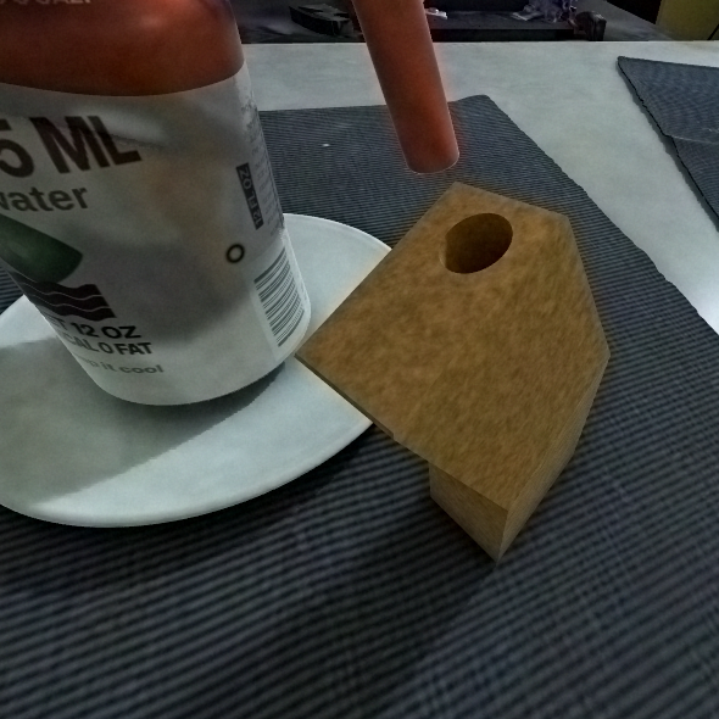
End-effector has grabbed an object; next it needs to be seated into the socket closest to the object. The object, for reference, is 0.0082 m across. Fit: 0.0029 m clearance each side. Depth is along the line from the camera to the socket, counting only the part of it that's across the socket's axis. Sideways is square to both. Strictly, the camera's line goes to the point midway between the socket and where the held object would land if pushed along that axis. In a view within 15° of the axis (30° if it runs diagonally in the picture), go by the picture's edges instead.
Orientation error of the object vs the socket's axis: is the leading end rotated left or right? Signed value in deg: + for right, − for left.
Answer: -13
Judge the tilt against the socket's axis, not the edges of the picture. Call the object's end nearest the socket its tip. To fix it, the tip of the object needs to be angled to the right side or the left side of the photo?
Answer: It needs to be angled to the right side.
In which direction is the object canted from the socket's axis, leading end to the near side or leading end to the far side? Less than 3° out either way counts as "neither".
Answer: Near side
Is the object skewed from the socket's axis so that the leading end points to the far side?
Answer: No
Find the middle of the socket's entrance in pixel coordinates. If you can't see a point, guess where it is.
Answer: (475, 242)
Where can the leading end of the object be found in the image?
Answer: (433, 161)
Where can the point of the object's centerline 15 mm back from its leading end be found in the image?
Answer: (403, 56)
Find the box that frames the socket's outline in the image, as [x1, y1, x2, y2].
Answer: [438, 213, 512, 273]
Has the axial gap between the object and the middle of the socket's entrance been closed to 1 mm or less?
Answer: No
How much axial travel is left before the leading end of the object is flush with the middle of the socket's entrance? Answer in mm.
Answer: 15.8 mm
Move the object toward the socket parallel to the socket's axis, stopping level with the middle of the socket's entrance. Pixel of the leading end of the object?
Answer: (472, 230)
